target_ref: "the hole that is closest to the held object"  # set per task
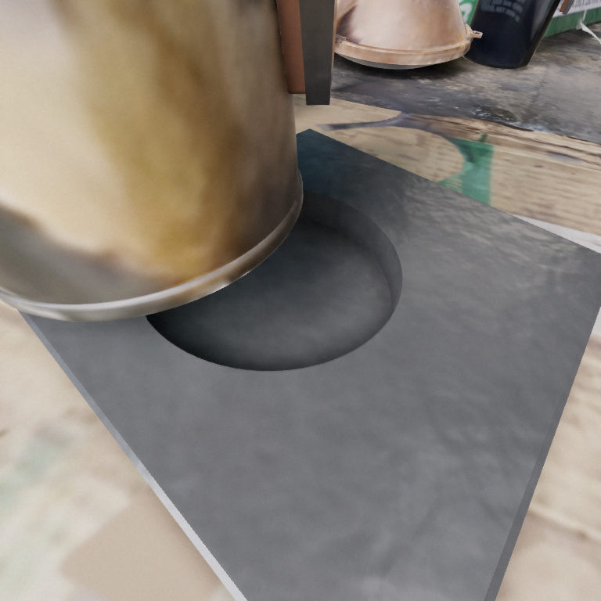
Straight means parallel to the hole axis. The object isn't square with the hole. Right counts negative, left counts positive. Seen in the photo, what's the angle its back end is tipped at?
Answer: 6.4°
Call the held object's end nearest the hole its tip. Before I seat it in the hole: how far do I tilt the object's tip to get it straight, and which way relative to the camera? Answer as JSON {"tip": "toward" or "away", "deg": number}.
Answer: {"tip": "away", "deg": 1.9}
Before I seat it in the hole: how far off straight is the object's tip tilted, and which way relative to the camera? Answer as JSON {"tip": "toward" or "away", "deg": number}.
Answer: {"tip": "toward", "deg": 1.9}
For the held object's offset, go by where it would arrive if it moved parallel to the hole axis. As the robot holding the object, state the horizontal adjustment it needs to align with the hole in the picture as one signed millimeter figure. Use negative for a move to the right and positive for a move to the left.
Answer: -26.7 mm
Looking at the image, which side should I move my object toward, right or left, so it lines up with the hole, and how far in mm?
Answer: Right, 26.7 mm
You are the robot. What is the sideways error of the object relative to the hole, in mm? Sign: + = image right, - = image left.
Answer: -26.7 mm
